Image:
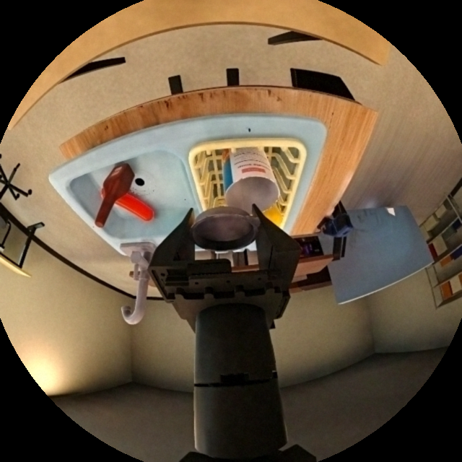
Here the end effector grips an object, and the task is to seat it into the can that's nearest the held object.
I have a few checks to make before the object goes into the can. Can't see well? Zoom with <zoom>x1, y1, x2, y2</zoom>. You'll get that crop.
<zoom>90, 100, 280, 290</zoom>
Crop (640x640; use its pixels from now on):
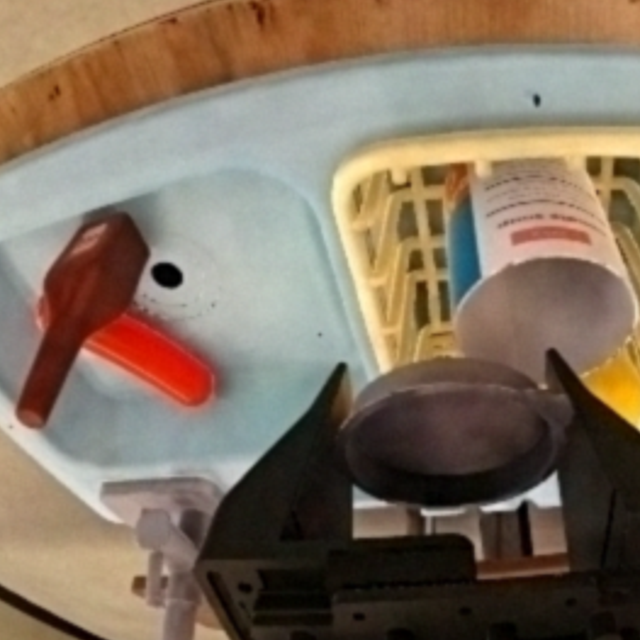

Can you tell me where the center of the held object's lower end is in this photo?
(449, 423)

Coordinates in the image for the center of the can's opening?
(546, 327)

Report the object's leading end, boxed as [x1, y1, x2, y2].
[349, 356, 549, 474]

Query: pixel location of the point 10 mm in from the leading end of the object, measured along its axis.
(451, 452)

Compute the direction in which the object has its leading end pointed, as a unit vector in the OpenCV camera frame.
[-0.06, -0.83, 0.55]

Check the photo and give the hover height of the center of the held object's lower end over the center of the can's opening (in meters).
0.0333 m

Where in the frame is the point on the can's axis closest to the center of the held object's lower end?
(562, 409)

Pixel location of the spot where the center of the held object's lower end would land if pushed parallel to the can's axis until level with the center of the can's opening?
(445, 340)

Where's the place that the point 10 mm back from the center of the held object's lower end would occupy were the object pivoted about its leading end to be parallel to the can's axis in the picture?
(451, 452)

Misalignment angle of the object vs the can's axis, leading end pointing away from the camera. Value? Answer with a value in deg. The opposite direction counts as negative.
0
